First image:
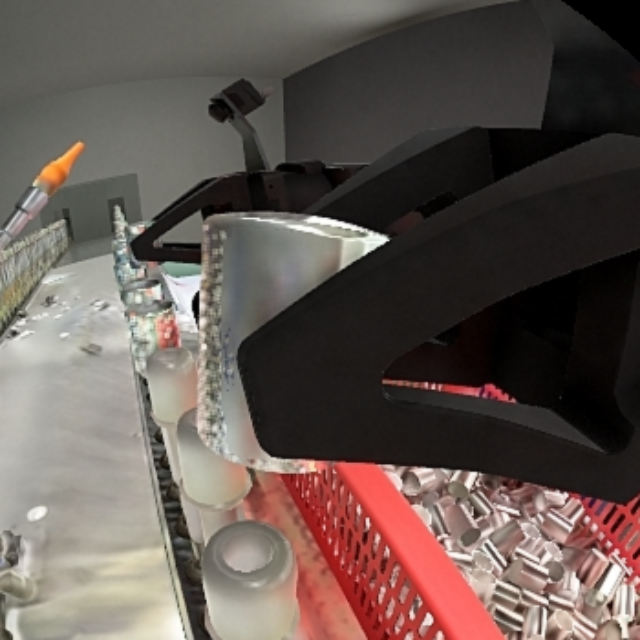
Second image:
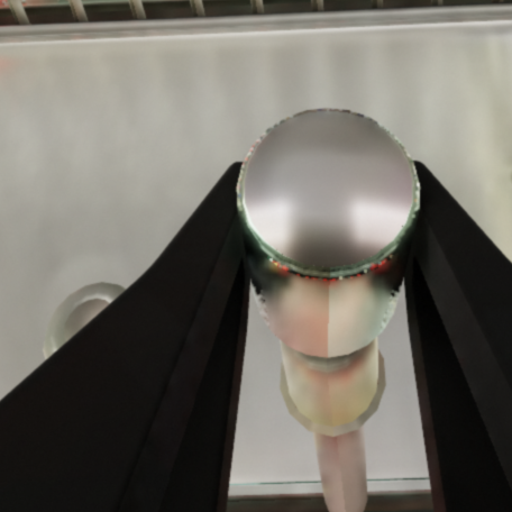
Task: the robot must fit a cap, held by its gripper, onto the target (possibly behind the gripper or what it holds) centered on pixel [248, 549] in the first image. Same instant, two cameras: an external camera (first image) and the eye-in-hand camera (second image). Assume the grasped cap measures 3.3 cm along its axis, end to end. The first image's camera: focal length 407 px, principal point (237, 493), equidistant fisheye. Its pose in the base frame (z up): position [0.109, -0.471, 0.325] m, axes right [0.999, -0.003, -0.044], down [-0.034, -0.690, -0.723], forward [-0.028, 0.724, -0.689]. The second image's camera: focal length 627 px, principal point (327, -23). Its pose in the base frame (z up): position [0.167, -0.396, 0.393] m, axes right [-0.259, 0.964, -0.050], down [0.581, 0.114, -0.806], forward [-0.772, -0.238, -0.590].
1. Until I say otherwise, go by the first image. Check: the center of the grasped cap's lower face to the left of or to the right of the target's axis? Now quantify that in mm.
Right, 5.1 mm

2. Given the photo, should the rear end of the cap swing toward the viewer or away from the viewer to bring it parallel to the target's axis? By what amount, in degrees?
Toward, 5°

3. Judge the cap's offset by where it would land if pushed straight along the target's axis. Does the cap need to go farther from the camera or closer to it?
Closer to the camera, by 3.2 mm.

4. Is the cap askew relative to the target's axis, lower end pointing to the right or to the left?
Left

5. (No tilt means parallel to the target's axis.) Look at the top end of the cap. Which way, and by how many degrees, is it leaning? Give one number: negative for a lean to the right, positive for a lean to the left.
-6°
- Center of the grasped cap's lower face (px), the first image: (275, 427)
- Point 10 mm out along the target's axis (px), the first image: (246, 515)
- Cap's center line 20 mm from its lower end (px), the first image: (291, 305)
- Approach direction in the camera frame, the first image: [0.04, 0.72, 0.69]
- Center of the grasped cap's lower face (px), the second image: (326, 274)
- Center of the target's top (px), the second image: (326, 316)
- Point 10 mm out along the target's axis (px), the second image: (323, 292)
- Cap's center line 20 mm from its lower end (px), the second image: (327, 221)
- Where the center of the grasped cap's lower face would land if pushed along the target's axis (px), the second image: (333, 346)
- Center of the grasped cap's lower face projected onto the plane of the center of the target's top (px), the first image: (273, 537)

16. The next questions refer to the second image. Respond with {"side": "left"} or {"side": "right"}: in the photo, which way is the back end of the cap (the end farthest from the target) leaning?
{"side": "right"}
